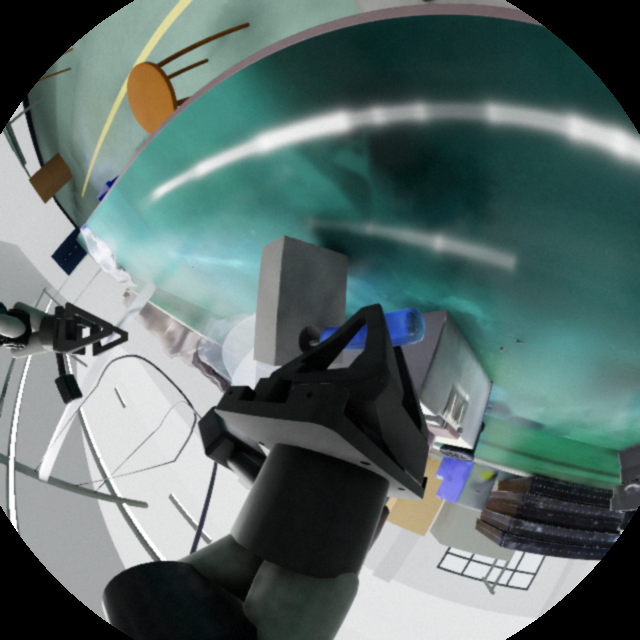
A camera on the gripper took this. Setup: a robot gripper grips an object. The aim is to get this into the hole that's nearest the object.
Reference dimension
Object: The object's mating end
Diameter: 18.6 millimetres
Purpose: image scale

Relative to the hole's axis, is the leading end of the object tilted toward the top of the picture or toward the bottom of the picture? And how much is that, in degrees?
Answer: Down, 11°
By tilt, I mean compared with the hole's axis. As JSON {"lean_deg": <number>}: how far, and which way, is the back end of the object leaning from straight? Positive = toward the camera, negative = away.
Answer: {"lean_deg": -10}
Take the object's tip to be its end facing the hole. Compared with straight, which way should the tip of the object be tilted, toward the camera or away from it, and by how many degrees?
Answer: Away from the camera, 10°
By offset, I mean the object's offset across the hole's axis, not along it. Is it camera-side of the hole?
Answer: Yes.
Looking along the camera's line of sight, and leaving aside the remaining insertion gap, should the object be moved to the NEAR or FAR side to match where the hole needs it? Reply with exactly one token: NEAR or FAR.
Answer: FAR
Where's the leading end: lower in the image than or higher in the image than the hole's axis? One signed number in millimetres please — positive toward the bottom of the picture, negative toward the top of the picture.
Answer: 2
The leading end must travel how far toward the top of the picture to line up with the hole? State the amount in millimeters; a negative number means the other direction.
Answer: 2
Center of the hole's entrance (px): (311, 340)
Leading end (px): (311, 343)
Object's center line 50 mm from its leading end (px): (367, 333)
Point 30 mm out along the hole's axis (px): (337, 342)
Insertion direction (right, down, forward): [-0.63, 0.01, 0.78]
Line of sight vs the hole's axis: 37°
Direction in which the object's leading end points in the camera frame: [-0.76, 0.18, 0.63]
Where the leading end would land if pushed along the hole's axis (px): (309, 343)
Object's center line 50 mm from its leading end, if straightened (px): (358, 348)
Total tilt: 15°
